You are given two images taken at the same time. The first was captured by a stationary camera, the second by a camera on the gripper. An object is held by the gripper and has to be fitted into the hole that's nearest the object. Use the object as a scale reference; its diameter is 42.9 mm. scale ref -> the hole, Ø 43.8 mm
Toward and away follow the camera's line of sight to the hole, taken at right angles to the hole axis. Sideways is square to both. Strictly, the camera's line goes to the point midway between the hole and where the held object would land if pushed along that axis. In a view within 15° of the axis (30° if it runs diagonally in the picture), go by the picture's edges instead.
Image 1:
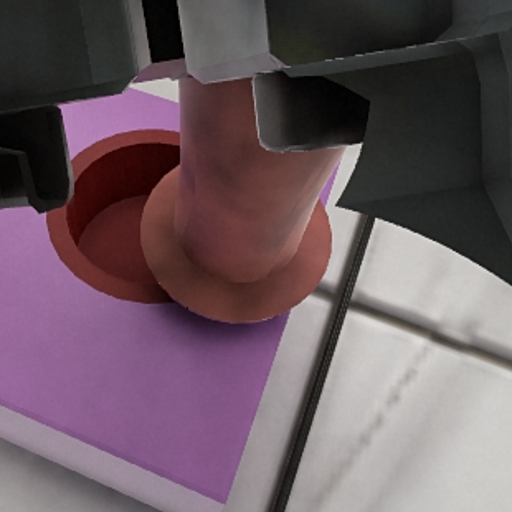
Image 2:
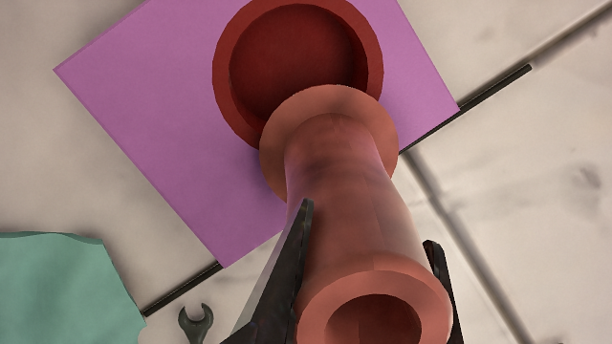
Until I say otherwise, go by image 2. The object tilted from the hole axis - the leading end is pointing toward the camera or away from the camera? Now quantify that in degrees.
2° toward

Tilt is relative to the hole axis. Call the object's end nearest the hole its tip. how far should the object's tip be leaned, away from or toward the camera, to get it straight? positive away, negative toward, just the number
+2°

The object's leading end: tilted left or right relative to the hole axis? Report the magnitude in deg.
6° right

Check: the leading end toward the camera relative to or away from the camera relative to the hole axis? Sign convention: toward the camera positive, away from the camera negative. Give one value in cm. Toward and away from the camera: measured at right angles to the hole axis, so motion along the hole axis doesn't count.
-2.26

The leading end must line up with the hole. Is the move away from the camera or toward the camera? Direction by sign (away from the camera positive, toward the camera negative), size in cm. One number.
-2.26
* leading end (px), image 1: [234, 236]
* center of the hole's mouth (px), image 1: [153, 208]
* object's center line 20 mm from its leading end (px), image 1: [245, 190]
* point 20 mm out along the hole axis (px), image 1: [154, 155]
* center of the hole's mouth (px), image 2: [299, 77]
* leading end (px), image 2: [328, 149]
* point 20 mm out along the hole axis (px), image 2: [307, 89]
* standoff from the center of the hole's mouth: 0.82 cm
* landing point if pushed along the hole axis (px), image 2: [324, 142]
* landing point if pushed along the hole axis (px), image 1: [230, 254]

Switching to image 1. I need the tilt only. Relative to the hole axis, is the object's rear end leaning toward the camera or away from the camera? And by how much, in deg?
6° toward

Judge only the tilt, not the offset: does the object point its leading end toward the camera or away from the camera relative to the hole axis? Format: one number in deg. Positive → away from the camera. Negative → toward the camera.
+6
